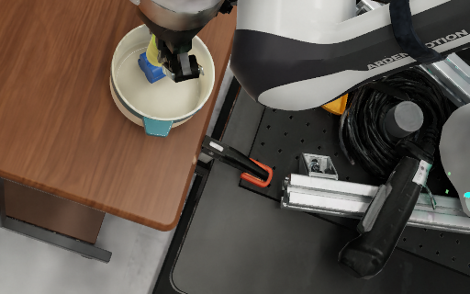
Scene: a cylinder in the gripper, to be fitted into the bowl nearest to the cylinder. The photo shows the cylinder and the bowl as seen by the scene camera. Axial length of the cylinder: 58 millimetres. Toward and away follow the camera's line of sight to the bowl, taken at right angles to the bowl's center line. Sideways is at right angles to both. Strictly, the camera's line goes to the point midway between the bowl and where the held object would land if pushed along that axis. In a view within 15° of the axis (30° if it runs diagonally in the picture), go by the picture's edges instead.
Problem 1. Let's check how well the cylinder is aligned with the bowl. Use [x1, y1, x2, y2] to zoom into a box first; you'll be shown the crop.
[60, 0, 250, 190]
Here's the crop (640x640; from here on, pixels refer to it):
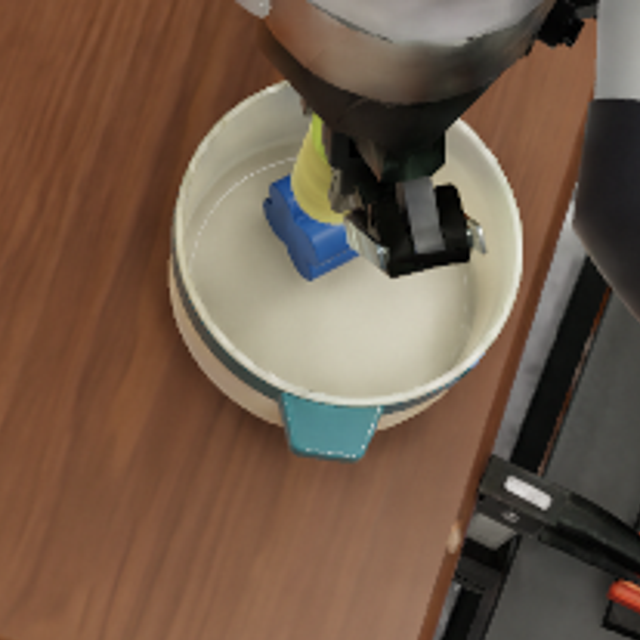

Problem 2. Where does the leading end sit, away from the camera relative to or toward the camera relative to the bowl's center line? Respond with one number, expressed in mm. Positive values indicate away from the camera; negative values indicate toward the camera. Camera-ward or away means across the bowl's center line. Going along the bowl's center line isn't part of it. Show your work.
Leading end at (333, 184), bowl at (352, 236)
Gap along the axis ≈ 16.8 mm
Pushed straight in, it lands at (326, 200)
Its miss has a component of 21.2 px away from the camera
Scale that way ≈ 2.62 px/mm
Offset = 21.2 / 2.62 = 8.1 mm
Answer: 8.1

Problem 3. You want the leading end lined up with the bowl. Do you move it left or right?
right
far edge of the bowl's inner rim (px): (417, 97)
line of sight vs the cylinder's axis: 19 deg
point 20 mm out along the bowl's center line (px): (361, 217)
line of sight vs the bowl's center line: 21 deg
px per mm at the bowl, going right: 2.8
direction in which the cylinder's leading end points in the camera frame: [-0.22, 0.20, 0.96]
